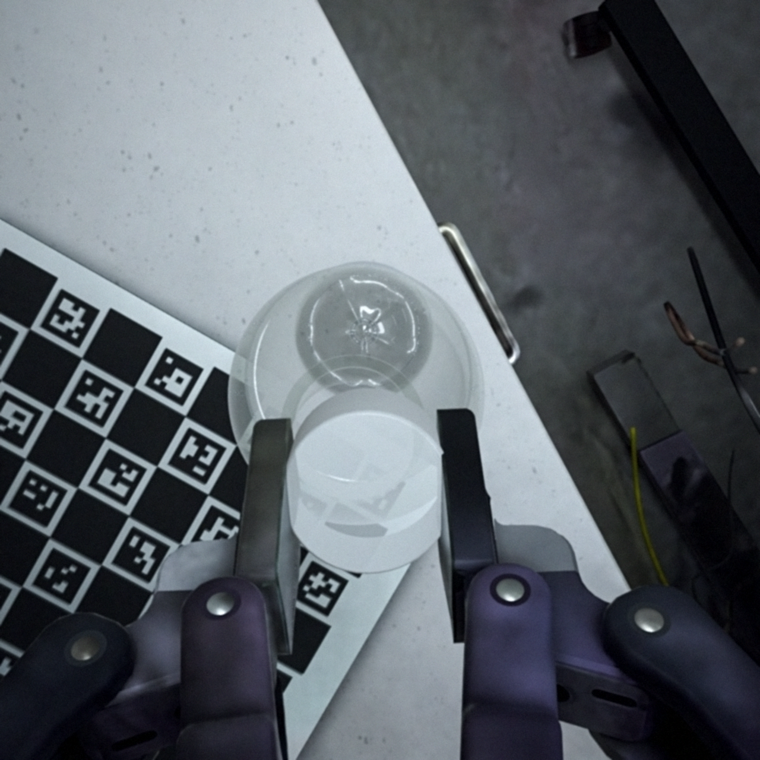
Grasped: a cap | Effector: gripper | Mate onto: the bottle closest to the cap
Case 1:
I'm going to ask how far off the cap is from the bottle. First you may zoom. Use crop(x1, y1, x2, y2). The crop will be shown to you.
crop(190, 280, 550, 640)
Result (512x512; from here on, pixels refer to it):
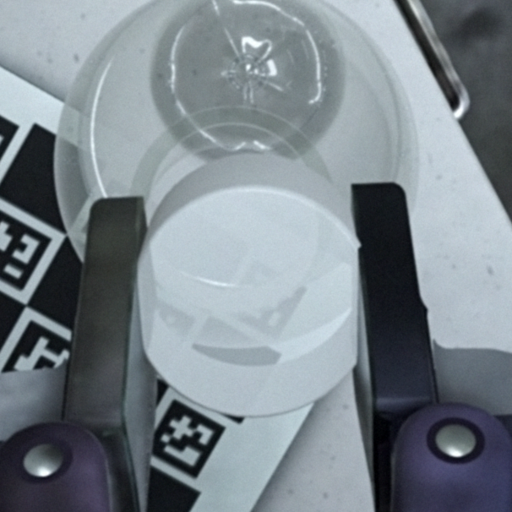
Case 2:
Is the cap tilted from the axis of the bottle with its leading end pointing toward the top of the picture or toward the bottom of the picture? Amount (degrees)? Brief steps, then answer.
Leading end at (253, 261)
10 mm back along its center line: (253, 285)
If it were straight, that would be at (253, 279)
The difference has a component of 5.5 px toward the bottom of the picture
At about 7.76 px/mm, that's 5.5 / 7.76 = 0.7 mm
Its tail end leans asin(0.7 / 10) = 4° that way, so its leading end points toward the top of the picture
=> Up, 4°
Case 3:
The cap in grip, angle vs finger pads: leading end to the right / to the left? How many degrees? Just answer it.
0°
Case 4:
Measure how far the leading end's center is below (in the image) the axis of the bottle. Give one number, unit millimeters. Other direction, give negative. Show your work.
Leading end at (253, 261), bottle at (232, 211)
Gap along the axis ≈ 32.7 mm
Pushed straight on, it lands at (254, 215)
Its miss has a component of 4.0 px toward the bottom of the picture
Scale that way ≈ 6.21 px/mm
Offset = 4.0 / 6.21 = 0.6 mm
=> +0.6
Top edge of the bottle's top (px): (231, 106)
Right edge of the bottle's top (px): (337, 210)
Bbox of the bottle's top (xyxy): [127, 107, 336, 312]
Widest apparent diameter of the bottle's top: 209 px
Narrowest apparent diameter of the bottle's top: 204 px
